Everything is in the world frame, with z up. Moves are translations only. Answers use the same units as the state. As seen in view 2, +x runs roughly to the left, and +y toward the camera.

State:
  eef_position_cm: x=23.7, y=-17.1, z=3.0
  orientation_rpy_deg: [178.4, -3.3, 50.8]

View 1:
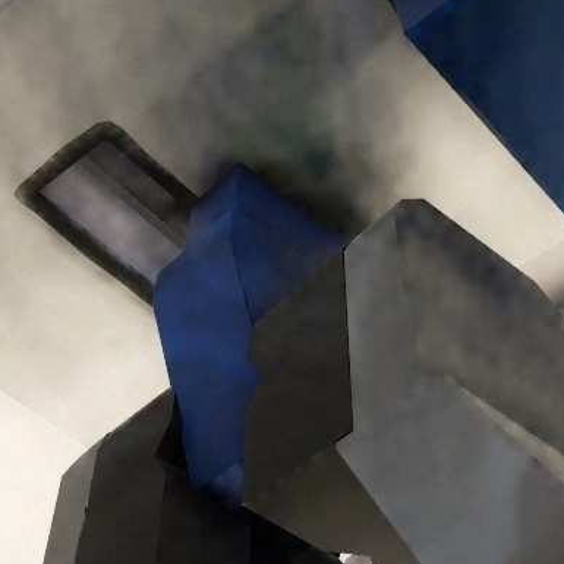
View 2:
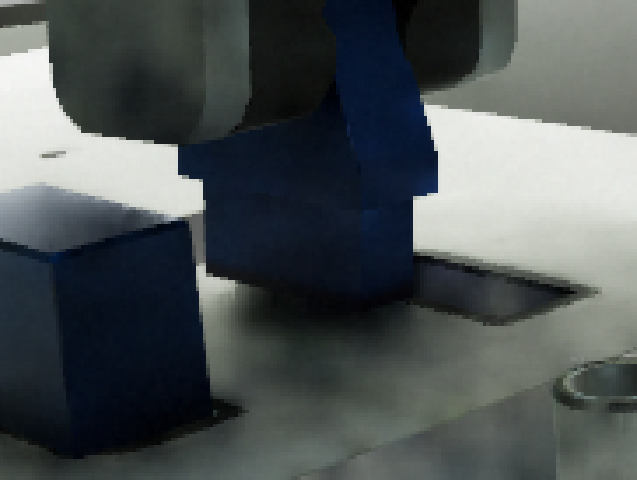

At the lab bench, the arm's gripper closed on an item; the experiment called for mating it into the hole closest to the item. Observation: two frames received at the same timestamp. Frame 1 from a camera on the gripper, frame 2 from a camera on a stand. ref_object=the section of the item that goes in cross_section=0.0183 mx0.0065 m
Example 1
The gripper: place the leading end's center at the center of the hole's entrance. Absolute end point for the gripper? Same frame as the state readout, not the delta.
x=22.4, y=-17.2, z=2.9
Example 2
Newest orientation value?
[178.4, -3.3, 50.8]
